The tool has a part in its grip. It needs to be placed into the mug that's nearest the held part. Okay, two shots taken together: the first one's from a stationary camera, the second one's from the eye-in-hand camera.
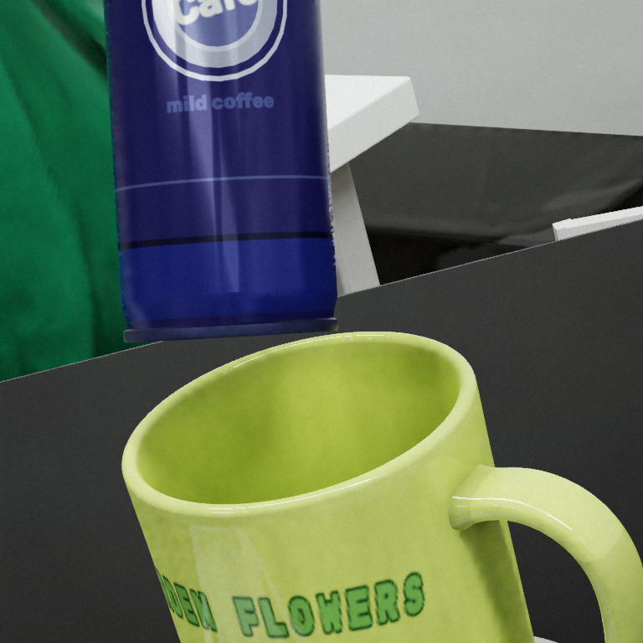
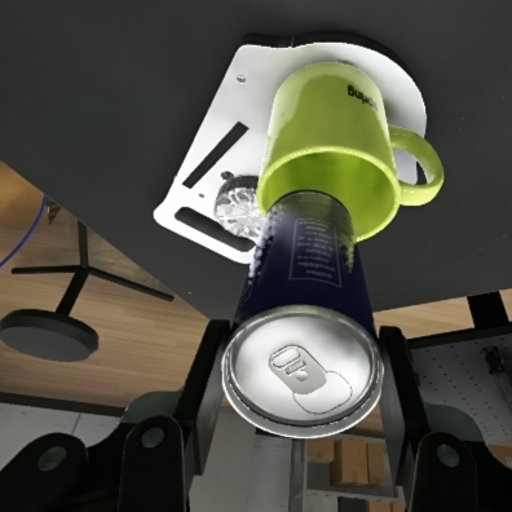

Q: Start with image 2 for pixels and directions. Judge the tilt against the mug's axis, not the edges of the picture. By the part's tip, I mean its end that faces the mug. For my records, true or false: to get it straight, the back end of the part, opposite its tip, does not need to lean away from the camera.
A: False
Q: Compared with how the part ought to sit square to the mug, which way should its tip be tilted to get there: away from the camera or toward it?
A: Toward it
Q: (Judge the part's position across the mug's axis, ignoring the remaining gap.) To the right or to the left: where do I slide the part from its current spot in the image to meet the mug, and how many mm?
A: To the right, 11.0 mm
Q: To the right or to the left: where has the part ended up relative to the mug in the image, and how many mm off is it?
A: To the left, 11.0 mm
